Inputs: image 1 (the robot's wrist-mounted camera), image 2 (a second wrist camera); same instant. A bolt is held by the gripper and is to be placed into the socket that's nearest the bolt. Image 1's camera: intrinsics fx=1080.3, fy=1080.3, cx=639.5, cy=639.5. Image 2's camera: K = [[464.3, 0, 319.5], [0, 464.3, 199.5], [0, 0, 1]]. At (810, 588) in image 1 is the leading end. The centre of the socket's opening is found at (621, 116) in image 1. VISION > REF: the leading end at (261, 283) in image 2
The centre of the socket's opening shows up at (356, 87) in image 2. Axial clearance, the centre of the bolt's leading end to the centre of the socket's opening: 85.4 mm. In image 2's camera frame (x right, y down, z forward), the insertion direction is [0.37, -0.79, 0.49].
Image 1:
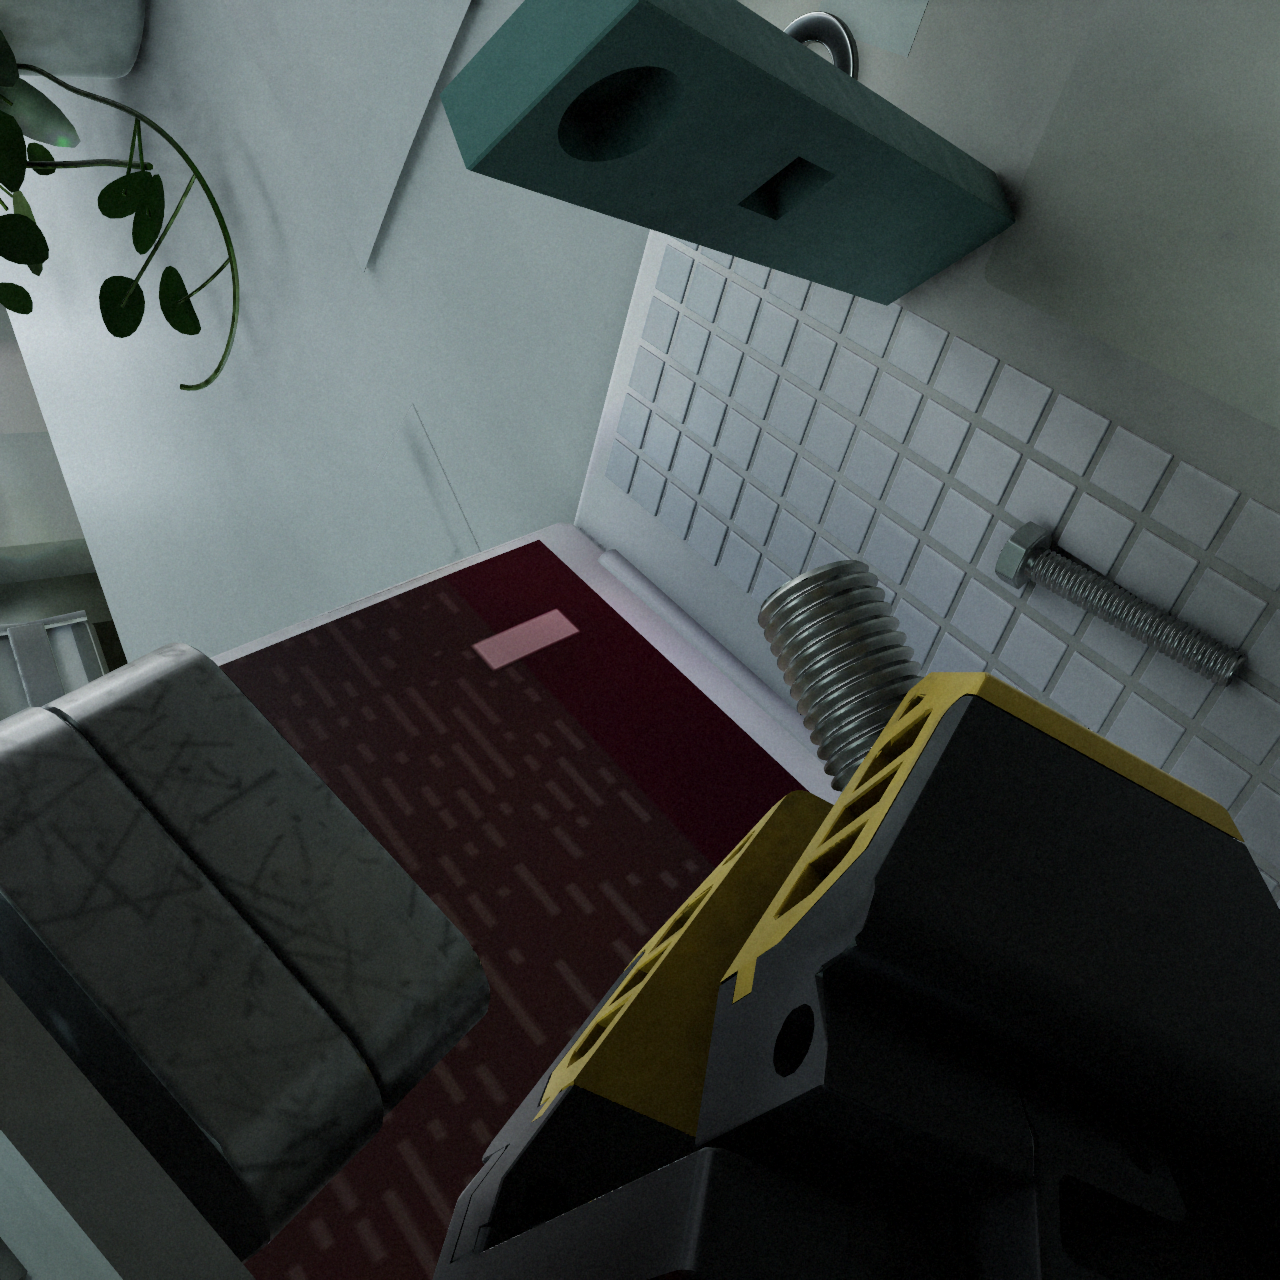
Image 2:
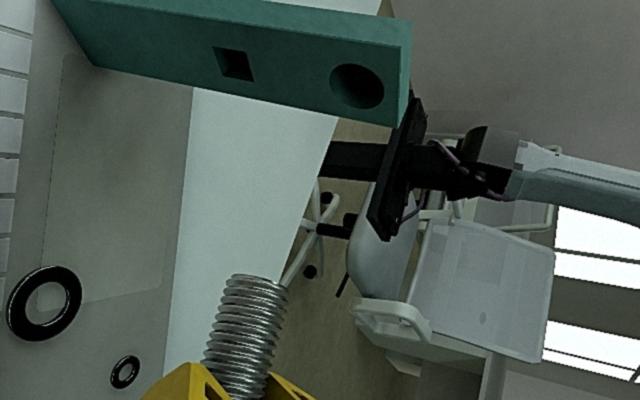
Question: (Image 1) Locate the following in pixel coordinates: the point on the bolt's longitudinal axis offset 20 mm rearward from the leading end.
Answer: (864, 704)
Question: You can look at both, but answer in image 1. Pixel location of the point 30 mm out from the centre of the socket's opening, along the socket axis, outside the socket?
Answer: (683, 275)
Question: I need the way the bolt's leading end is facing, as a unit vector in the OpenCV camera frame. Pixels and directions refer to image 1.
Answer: [-0.35, -0.88, 0.32]
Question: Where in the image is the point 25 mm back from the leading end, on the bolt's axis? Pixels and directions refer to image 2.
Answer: (235, 371)
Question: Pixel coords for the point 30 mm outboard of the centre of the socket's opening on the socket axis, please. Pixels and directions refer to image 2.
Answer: (328, 144)
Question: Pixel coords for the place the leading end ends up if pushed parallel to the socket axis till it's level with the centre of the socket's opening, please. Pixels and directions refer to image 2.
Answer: (356, 88)
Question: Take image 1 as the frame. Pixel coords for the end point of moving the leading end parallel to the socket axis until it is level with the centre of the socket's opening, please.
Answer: (623, 114)
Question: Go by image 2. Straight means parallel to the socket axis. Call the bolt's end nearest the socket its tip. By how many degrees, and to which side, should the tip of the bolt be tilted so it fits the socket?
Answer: 10° to the right
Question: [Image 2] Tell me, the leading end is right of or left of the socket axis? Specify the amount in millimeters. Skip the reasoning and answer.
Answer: Right, 0.3 mm
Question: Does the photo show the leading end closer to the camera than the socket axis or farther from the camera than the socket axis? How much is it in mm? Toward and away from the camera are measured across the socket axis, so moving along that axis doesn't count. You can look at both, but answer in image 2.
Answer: Farther, 0.5 mm
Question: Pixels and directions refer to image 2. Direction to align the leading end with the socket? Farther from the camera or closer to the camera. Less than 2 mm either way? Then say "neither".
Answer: neither
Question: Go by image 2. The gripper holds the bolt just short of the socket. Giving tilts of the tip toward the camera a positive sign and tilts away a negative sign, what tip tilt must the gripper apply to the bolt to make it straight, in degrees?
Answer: -5°
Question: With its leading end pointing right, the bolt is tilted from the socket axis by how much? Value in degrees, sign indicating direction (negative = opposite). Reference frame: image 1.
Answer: -3
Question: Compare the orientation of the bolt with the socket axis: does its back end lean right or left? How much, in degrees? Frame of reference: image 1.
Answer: Right, 3 degrees
